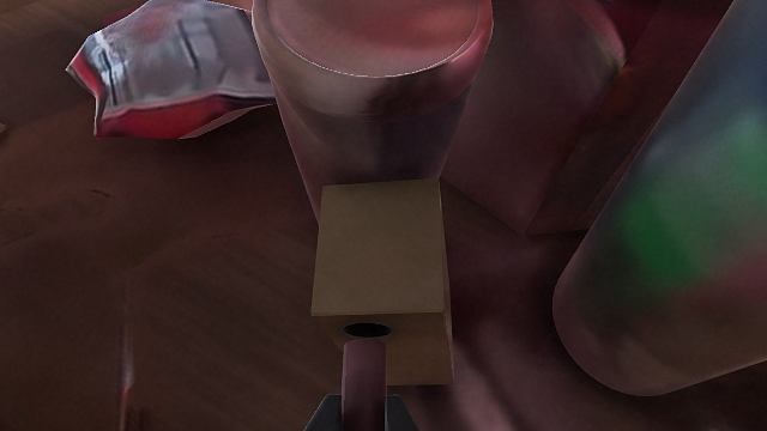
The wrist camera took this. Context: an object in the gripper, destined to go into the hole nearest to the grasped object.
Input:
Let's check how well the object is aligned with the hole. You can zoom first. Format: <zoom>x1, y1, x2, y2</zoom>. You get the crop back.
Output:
<zoom>300, 251, 480, 431</zoom>
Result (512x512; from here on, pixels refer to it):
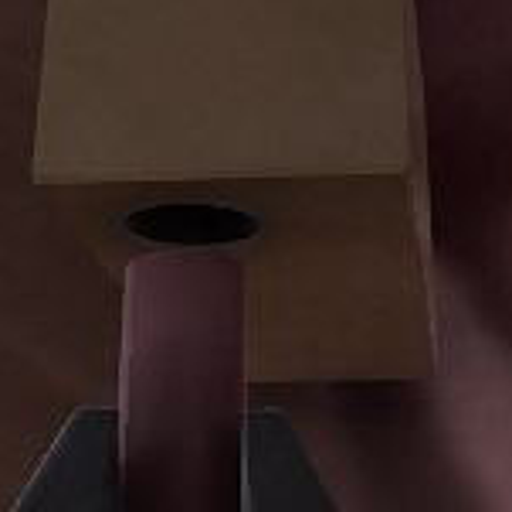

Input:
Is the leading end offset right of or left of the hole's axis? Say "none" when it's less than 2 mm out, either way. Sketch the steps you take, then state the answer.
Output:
Leading end at (186,271), hole at (192,225)
Gap along the axis ≈ 4.3 mm
Pushed straight in, it lands at (188,219)
Its miss has a component of 4.4 px left
Scale that way ≈ 11.85 px/mm
Offset = 4.4 / 11.85 = 0.4 mm
=> none

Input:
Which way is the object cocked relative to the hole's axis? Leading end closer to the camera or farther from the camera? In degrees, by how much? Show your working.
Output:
If it were straight, the object would be seen about 75° from end-on
It's seen about 69° from end-on
Its back end leans 75 - 69 = 6° closer to the camera, so its leading end points farther from the camera
=> 6 deg farther

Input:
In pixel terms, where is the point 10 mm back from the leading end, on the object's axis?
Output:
(182,395)

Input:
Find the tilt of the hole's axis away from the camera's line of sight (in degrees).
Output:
73

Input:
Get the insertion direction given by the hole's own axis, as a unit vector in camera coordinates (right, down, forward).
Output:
[0.02, -0.87, 0.49]
